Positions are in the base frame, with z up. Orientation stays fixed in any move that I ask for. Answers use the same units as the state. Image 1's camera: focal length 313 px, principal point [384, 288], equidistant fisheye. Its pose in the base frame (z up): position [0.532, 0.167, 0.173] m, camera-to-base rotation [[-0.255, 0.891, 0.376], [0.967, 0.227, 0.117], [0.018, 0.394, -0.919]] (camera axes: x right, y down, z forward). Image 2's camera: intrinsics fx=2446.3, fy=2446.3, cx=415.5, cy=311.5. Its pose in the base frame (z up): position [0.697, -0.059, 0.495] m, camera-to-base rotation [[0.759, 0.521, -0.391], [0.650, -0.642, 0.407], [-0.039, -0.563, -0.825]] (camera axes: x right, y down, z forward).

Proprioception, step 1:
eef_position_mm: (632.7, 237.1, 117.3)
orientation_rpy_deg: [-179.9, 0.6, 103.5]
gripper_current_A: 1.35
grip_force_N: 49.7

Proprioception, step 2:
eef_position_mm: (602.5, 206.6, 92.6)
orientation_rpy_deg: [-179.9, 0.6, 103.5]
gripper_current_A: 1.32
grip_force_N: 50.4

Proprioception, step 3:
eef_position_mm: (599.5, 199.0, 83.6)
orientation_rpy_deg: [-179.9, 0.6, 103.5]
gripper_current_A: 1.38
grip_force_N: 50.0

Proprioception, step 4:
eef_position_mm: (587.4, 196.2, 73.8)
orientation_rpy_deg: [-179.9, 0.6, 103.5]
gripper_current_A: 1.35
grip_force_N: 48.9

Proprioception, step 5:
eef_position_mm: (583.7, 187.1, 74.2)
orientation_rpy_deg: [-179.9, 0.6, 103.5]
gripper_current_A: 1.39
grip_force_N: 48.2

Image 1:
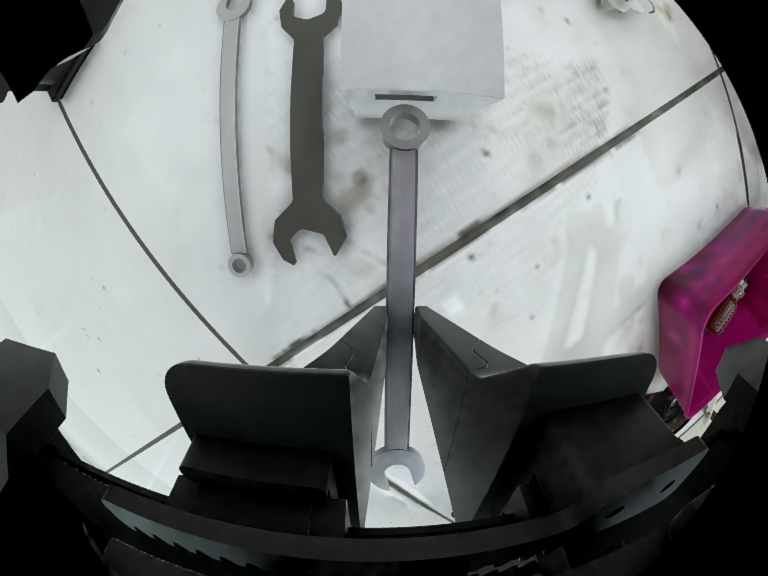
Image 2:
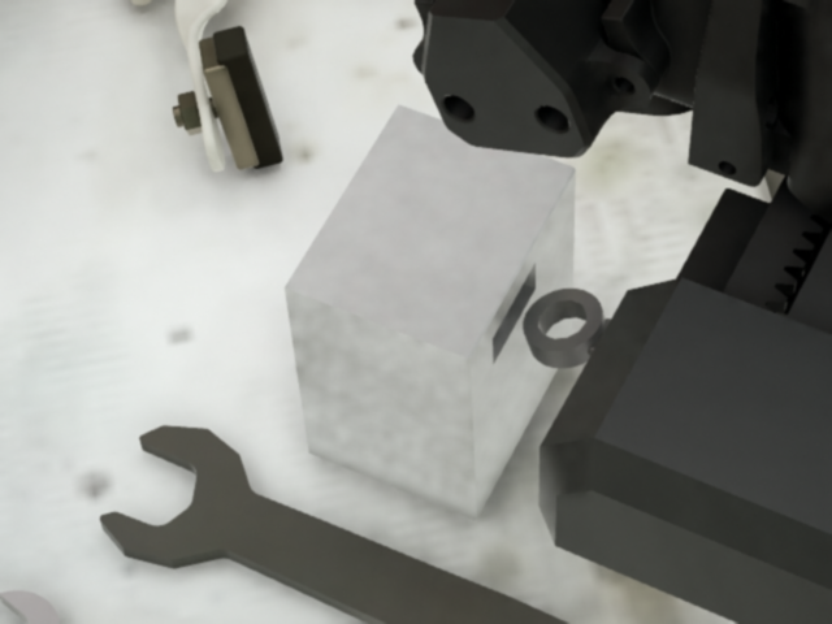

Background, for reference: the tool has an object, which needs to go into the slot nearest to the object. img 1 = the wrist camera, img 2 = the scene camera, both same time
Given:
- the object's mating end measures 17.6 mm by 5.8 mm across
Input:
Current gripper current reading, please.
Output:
1.39 A

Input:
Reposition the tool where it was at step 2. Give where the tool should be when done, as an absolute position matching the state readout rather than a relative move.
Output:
(602.5, 206.6, 92.6)
